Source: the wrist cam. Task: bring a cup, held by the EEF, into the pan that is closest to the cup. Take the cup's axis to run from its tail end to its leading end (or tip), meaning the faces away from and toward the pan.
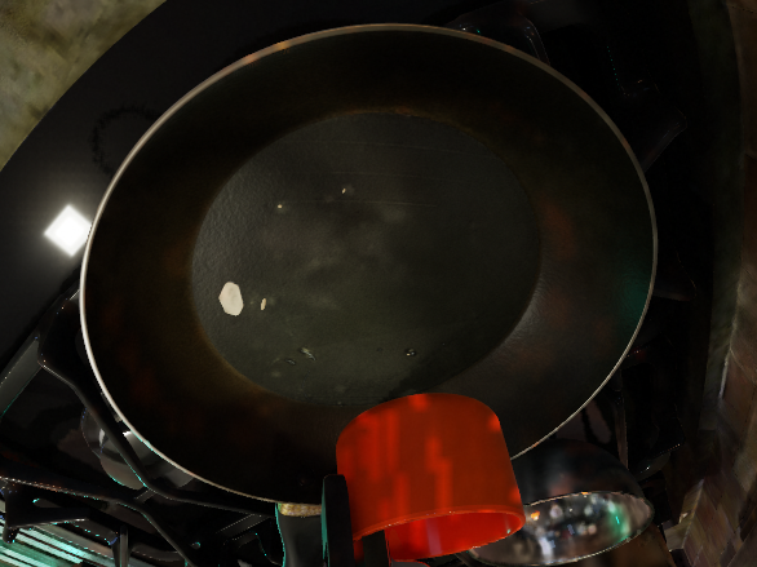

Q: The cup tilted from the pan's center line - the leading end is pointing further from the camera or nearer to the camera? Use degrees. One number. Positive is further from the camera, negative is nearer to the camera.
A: -12
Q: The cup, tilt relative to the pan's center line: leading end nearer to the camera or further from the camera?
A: Nearer
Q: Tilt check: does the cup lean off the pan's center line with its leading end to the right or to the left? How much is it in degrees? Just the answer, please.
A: Right, 6°
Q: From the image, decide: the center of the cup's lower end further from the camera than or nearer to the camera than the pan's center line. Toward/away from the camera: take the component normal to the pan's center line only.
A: Further
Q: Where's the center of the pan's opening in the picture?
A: (390, 344)
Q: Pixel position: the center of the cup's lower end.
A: (416, 430)
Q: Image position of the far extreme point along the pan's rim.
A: (435, 488)
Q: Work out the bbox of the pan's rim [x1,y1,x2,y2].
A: [88, 32, 647, 504]
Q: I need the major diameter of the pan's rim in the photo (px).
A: 569 px
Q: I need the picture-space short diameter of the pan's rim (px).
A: 461 px
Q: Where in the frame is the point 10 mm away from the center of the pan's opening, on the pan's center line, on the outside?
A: (396, 363)
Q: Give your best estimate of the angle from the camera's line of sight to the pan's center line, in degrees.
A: 41°
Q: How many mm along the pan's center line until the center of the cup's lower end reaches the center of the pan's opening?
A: 30 mm
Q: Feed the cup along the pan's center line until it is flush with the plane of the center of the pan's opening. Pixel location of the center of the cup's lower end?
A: (396, 366)
